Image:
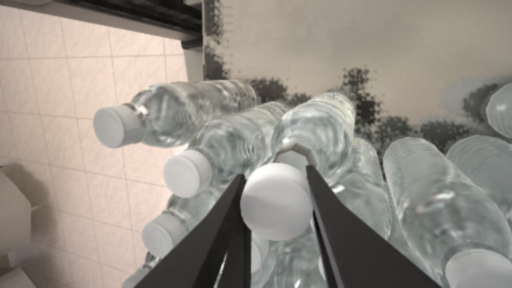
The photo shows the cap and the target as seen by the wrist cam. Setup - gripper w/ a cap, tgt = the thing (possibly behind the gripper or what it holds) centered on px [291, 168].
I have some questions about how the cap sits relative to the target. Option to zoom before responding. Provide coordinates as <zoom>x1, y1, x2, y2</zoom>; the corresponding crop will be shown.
<zoom>210, 120, 330, 240</zoom>
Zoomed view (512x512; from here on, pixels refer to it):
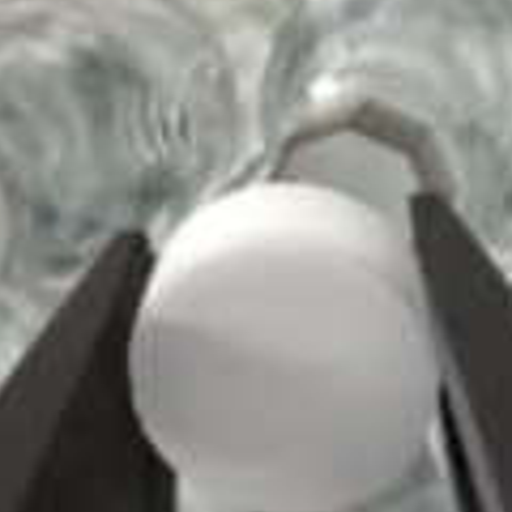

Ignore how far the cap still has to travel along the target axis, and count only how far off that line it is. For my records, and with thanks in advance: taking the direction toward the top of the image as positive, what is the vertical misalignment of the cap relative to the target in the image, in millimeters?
-1.6 mm
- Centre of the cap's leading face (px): x=288, y=313
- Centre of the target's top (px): x=349, y=208
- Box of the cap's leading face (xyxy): [150, 181, 431, 437]
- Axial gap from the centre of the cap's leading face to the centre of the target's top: 27.7 mm
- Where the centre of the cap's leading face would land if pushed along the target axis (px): x=351, y=221
